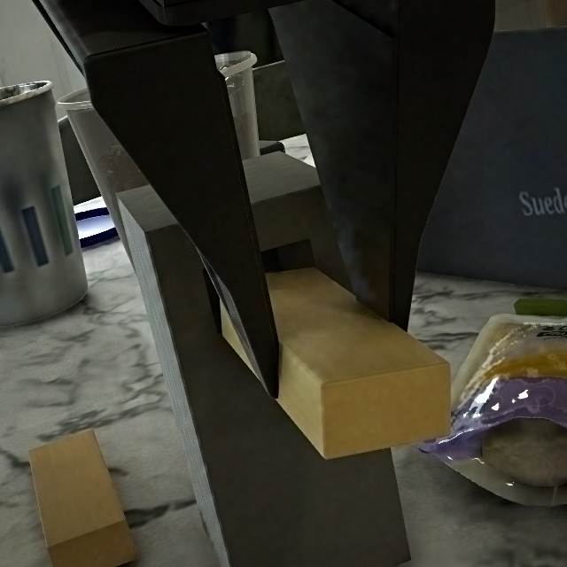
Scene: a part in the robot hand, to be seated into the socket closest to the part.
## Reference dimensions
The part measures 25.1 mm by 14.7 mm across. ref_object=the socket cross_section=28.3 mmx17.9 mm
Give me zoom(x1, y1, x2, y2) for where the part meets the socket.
zoom(170, 220, 440, 490)
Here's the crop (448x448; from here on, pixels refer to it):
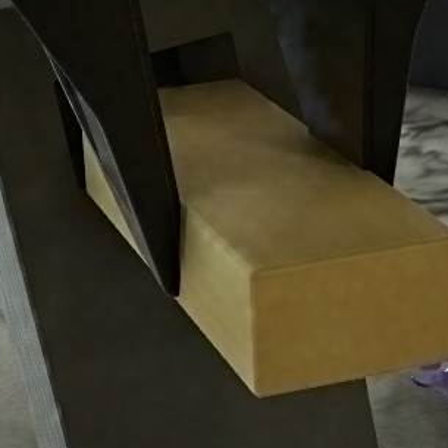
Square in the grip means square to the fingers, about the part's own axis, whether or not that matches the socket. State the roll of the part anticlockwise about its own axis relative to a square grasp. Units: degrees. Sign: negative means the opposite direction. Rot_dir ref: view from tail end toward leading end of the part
-8.3
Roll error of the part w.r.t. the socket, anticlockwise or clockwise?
Clockwise
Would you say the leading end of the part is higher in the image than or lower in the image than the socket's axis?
Lower
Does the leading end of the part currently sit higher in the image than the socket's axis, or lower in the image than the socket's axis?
Lower
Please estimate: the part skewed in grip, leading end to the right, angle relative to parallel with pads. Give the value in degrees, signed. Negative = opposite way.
+0.7
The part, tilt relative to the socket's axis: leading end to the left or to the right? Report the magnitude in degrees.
1.1° left
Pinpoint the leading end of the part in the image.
[163, 134]
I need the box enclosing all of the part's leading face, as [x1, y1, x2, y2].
[78, 77, 244, 193]
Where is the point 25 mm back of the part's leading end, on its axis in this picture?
[216, 183]
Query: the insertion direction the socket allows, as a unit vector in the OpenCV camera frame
[-0.29, -0.26, 0.92]
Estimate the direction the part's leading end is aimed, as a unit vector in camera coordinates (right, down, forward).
[-0.30, -0.25, 0.92]
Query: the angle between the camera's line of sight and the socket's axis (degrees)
21.8
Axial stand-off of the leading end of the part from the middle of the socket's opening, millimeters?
3 mm
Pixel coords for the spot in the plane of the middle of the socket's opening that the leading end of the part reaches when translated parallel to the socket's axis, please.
[158, 130]
